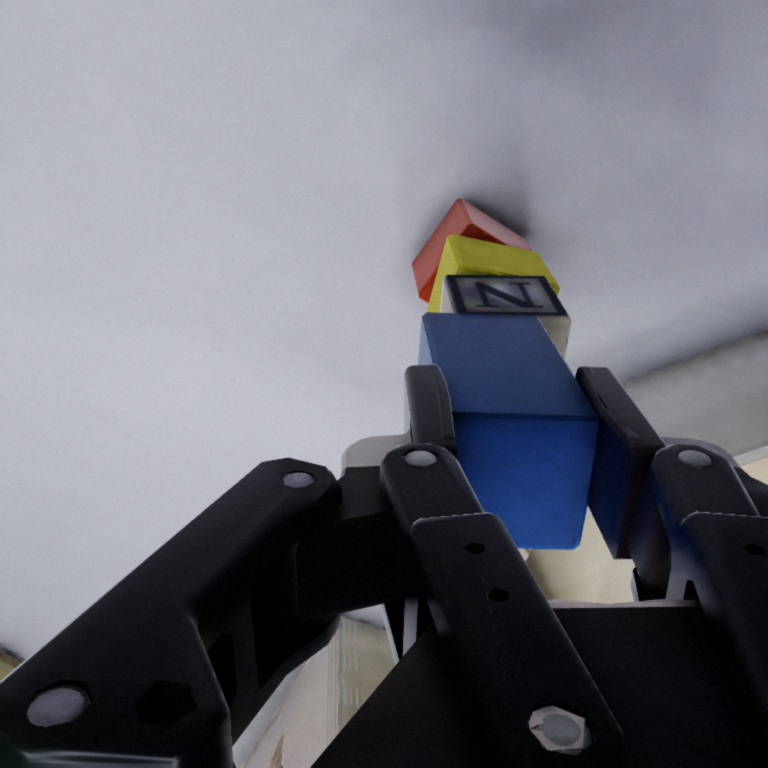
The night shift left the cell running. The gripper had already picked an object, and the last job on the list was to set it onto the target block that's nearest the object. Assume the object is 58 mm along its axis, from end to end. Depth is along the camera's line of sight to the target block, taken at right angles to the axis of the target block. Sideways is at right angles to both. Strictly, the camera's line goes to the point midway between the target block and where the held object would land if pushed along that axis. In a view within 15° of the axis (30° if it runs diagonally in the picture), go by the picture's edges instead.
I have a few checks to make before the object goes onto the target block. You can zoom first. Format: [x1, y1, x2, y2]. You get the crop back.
[300, 180, 660, 540]
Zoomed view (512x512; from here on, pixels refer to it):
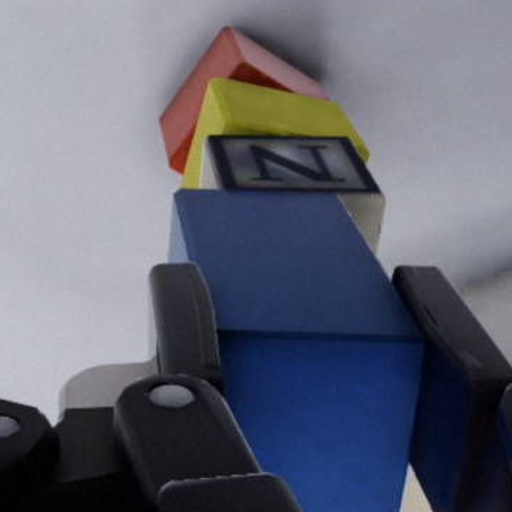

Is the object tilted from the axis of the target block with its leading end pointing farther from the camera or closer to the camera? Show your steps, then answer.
Leading end at (248, 267)
50 mm back along its center line: (296, 404)
If it were straight, that would be at (301, 432)
The difference has a component of 27.1 px closer to the camera
At about 5.83 px/mm, that's 27.1 / 5.83 = 4.6 mm
Its rear end leans asin(4.6 / 50) = 5° that way, so its leading end points farther from the camera
Answer: farther

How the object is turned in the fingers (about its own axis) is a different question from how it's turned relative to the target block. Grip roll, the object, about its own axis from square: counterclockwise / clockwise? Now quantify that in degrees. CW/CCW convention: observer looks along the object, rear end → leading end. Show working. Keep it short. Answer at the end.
Across its leading end, its midline runs from (166, 264) to (331, 270)
Square in the fingers, that would run from (165, 267) to (331, 268)
So it's rolled about 2° clockwise
Answer: 2 degrees clockwise

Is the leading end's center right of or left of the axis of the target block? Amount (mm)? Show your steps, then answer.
Leading end at (248, 267), target block at (295, 268)
Gap along the axis ≈ 4.2 mm
Pushed straight on, it lands at (245, 256)
Its miss has a component of 43.6 px left
Scale that way ≈ 5.58 px/mm
Offset = 43.6 / 5.58 = 7.8 mm
Answer: 7.8 mm left

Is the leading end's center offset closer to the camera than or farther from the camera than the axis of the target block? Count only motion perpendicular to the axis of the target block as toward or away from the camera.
closer

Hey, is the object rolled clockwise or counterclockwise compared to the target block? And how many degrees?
1 degree clockwise

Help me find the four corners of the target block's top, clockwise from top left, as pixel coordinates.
(221, 191), (388, 194), (364, 339), (208, 337)

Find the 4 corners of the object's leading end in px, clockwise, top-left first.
(171, 186), (341, 192), (321, 344), (160, 339)

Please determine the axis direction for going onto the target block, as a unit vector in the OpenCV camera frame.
[-0.05, -0.48, 0.88]

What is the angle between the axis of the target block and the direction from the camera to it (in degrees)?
30

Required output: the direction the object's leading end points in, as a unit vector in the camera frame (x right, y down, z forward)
[-0.03, -0.40, 0.92]

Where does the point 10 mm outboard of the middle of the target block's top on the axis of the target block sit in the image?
(306, 294)

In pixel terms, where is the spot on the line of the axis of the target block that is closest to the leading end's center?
(300, 279)
